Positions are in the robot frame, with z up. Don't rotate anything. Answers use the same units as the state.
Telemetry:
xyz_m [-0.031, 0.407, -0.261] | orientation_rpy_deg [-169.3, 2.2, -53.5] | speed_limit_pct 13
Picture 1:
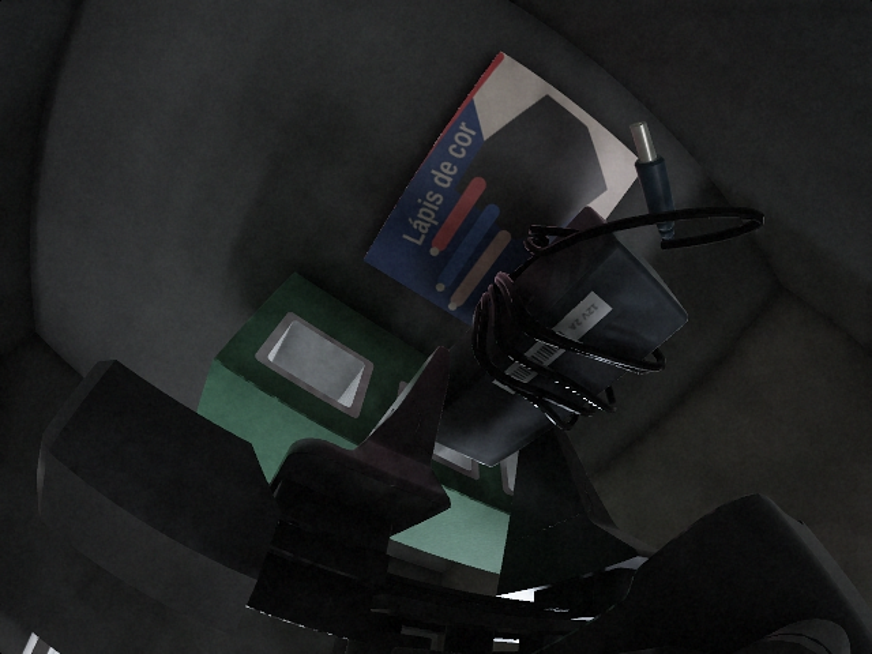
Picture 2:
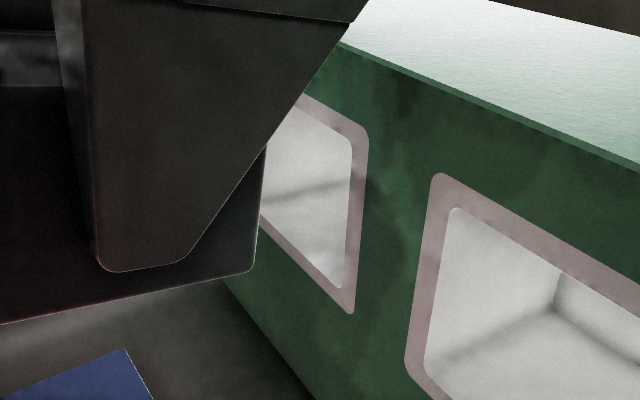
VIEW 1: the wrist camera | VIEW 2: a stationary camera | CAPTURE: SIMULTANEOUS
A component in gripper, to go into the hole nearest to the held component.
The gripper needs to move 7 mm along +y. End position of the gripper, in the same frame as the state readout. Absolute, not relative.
[-0.031, 0.414, -0.261]
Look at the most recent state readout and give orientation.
[-169.3, 2.2, -53.5]
